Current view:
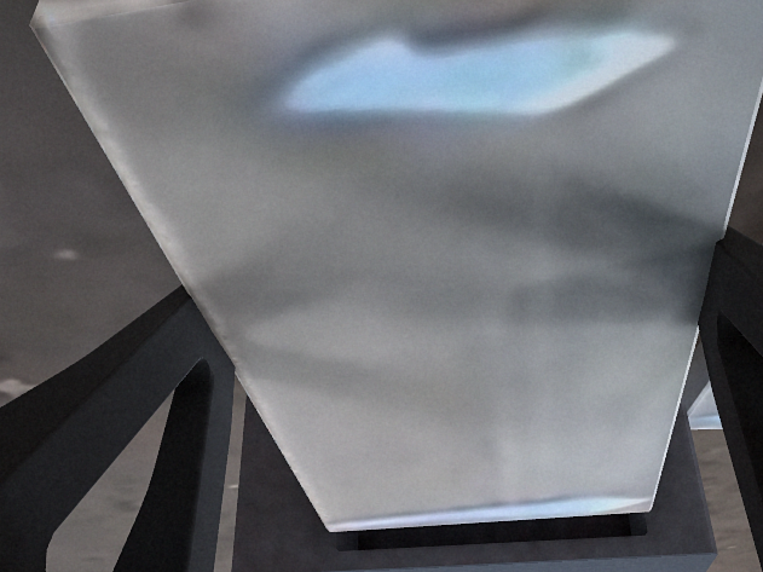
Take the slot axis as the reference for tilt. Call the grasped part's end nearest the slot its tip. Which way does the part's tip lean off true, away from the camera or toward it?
Toward
